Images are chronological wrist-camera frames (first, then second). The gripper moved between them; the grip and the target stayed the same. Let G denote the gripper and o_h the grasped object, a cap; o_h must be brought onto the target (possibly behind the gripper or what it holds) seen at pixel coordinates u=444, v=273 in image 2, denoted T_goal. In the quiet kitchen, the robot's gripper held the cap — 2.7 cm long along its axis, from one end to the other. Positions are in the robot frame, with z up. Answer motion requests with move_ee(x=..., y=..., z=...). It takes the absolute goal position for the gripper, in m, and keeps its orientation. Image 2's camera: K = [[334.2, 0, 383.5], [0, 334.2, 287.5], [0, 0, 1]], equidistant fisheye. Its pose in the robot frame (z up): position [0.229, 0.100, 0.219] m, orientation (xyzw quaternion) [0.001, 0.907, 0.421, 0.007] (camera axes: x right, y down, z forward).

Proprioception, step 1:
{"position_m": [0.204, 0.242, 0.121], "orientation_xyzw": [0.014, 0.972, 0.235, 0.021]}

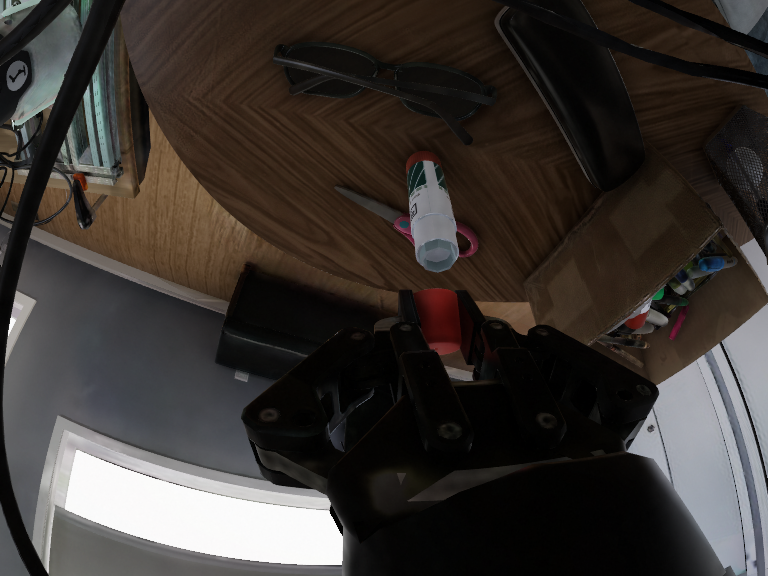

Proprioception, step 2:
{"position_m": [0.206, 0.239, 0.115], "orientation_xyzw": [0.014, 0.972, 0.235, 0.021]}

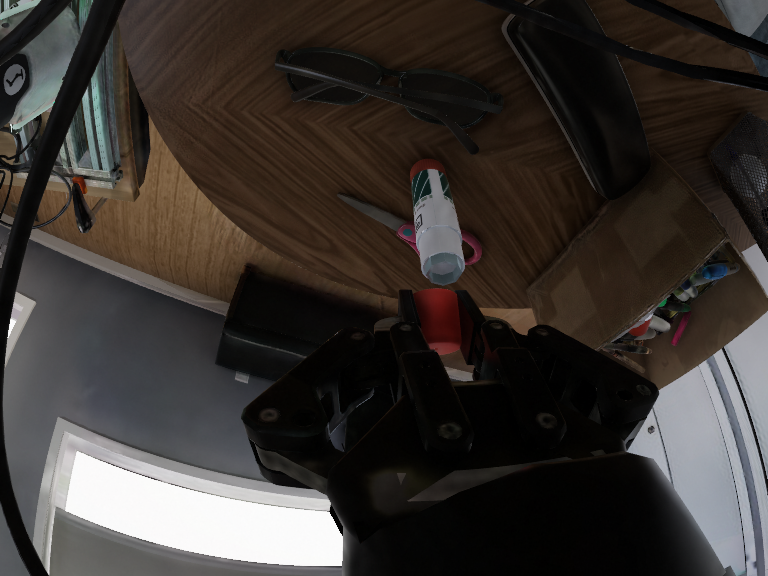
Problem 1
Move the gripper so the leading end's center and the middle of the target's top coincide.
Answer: move_ee(x=0.200, y=0.231, z=0.104)
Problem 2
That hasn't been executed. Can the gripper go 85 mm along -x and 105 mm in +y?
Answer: move_ee(x=0.121, y=0.344, z=0.115)
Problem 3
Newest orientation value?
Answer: [0.014, 0.972, 0.235, 0.021]
